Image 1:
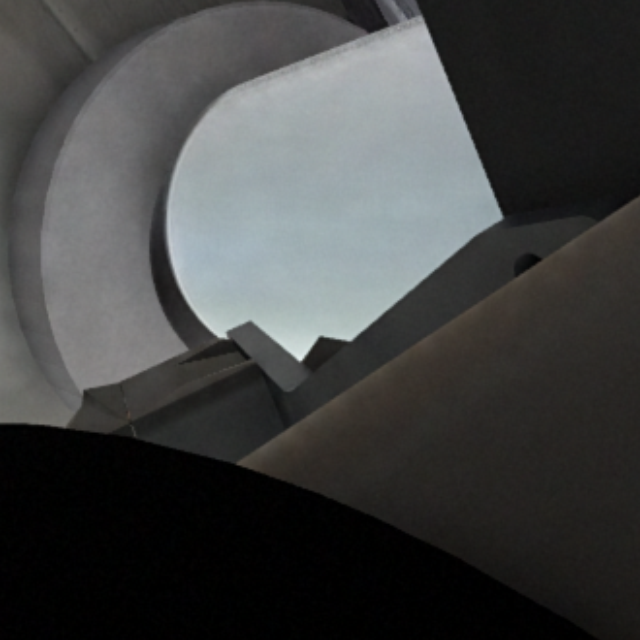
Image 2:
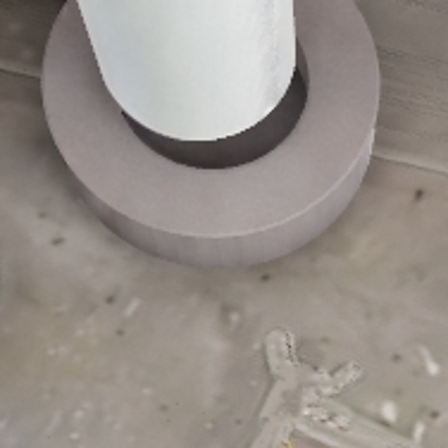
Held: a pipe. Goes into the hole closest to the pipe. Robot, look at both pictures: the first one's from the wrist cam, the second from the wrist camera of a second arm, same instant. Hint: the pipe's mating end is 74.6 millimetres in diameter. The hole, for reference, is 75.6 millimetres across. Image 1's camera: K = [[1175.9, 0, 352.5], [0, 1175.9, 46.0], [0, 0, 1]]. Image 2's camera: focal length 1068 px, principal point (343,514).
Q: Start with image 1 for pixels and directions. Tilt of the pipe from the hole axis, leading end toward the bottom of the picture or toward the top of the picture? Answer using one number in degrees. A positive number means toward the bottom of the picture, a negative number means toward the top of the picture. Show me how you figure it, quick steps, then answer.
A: Leading end at (290,215)
50 mm back along its center line: (395,198)
If it were straight, that would be at (394,217)
The difference has a component of 18.9 px toward the top of the picture
At about 4.41 px/mm, that's 18.9 / 4.41 = 4.3 mm
Its back end leans asin(4.3 / 50) = 5° that way, so its leading end points toward the bottom of the picture
Answer: 5
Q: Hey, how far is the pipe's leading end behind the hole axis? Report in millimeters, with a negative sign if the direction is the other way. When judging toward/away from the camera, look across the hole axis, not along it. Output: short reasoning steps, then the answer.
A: Image 1: leading end at (290,215), hole at (280,239)
Image 2: leading end at (198,54), hole at (212,78)
Let g be the gap along the axis, d the offset away from image 1's camera, and s the offset downward in image 1
s ≈ -6.4 mm
In image 1 it looks 2.3 mm out along the axis: 0.47 g + 0.88 d + 0.02 s = 2.3
In image 2 it looks -4.1 mm across the axis (right is positive): 0.9 d + 0.43 s = -4.1
Solving: g = 8.0 mm, d = -1.5 mm
Answer: -1.5
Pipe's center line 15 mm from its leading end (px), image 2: (193,27)
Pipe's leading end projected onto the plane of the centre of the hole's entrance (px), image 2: (200,66)
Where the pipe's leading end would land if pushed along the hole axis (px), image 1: (276,214)
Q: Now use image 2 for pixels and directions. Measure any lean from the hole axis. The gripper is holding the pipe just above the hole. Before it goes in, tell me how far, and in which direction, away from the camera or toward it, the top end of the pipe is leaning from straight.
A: 5 degrees, away from the camera
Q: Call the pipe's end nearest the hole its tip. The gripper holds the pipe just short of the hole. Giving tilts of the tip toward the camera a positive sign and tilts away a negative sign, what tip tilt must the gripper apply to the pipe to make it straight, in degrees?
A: -5°
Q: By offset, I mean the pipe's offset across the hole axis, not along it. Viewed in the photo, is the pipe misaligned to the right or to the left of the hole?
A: Left
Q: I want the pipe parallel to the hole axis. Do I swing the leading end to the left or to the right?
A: Left
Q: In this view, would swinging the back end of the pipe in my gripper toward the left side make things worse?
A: Yes
